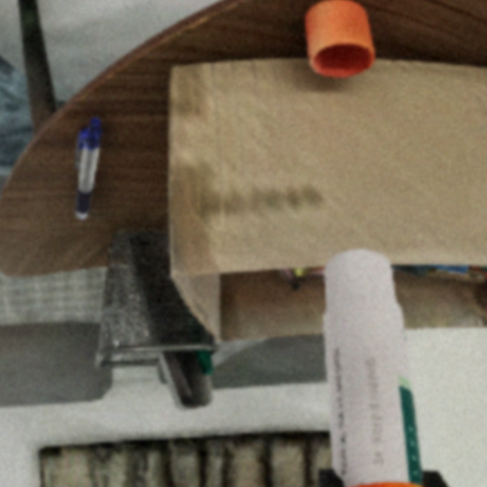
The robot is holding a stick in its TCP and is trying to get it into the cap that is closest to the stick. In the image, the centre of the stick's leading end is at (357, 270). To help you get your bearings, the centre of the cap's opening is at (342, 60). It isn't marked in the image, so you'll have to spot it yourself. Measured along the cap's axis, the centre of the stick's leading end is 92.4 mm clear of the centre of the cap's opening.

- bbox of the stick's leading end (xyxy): [324, 249, 390, 289]
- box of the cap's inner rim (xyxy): [312, 43, 372, 75]
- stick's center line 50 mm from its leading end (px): (371, 400)
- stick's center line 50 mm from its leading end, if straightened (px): (369, 412)
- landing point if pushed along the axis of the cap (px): (332, 55)
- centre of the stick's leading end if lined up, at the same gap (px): (368, 272)

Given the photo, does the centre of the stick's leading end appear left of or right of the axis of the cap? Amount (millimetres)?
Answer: left, 3.7 mm

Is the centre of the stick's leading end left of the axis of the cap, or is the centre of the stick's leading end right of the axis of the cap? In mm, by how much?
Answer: left, 3.7 mm

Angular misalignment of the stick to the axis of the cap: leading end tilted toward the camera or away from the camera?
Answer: away

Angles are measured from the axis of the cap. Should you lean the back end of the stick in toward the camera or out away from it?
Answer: away

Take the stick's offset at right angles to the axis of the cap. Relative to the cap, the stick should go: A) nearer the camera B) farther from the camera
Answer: B
